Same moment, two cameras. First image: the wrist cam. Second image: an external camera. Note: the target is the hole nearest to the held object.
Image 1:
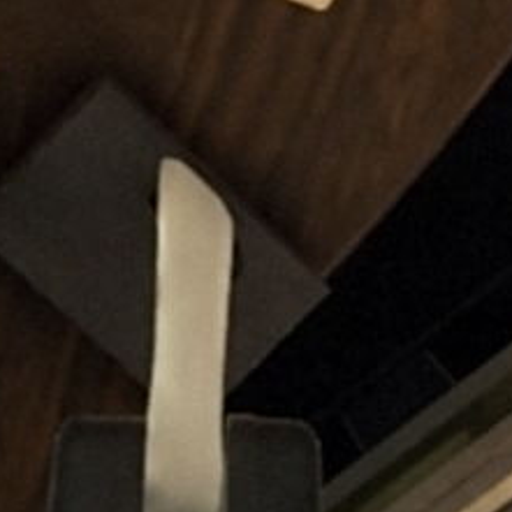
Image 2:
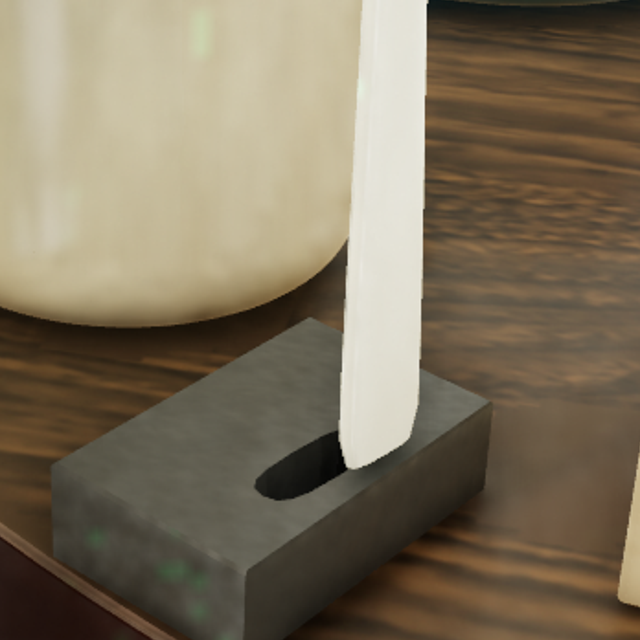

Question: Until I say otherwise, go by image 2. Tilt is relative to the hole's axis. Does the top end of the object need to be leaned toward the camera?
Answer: Yes
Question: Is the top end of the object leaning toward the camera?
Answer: No
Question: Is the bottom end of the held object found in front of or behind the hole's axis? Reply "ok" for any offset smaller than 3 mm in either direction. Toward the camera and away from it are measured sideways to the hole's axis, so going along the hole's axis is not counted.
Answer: ok
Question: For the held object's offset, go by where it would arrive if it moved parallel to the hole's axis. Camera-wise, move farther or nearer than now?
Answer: Nearer
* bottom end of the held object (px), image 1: (197, 187)
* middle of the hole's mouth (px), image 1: (197, 233)
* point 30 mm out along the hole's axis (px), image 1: (215, 277)
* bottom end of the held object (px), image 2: (378, 450)
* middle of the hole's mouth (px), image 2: (316, 463)
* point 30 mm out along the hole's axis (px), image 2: (327, 259)
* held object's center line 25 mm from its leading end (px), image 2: (384, 273)
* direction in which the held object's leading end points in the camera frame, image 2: [-0.04, 0.91, 0.41]
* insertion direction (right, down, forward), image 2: [-0.07, 0.87, 0.49]
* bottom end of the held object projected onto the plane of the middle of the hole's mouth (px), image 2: (377, 461)
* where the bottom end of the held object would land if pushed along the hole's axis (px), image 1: (196, 185)
